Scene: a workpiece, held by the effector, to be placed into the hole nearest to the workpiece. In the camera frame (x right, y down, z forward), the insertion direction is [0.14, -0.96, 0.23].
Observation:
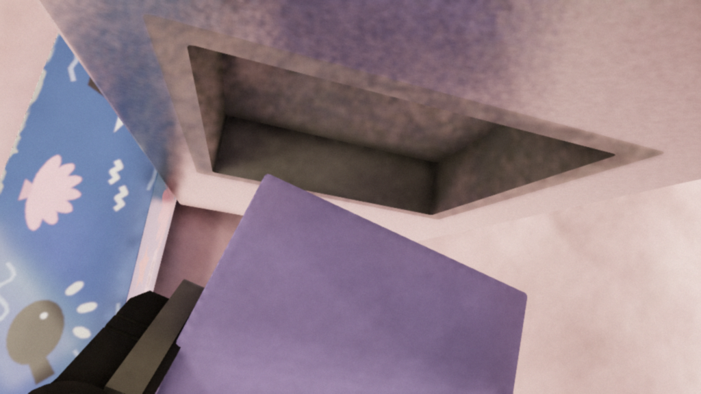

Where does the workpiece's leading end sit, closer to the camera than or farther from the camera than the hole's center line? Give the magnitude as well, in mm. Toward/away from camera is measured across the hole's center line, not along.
farther, 31.0 mm
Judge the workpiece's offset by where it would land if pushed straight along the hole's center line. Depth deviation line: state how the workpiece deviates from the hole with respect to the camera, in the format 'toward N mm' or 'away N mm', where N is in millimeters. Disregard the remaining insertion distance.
away 31.0 mm
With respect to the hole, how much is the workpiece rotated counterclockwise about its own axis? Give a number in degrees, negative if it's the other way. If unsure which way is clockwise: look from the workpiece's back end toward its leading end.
-2.5
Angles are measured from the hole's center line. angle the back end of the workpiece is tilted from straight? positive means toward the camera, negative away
+13.8°
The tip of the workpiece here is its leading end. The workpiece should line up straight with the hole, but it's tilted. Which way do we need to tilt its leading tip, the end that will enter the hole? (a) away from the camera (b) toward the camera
b
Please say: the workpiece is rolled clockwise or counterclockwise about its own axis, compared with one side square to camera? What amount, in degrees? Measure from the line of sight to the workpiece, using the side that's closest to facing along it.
clockwise, 15.2°
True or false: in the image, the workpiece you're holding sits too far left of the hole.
False
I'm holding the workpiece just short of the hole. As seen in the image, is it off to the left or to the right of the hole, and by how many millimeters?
To the right, 1.4 mm
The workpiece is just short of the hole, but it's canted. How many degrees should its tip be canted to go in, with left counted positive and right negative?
+10.6°
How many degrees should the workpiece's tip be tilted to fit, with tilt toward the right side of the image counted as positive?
-10.6°
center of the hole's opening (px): [362, 165]
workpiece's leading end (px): [354, 265]
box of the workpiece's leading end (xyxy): [234, 169, 529, 318]
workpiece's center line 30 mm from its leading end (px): [319, 367]
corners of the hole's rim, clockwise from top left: [186, 43], [618, 154], [434, 215], [212, 172]
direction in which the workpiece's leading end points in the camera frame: [0.31, -0.84, 0.44]
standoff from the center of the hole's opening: 21.4 mm
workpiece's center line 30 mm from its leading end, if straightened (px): [339, 371]
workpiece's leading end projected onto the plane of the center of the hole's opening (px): [363, 196]
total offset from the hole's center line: 31.0 mm
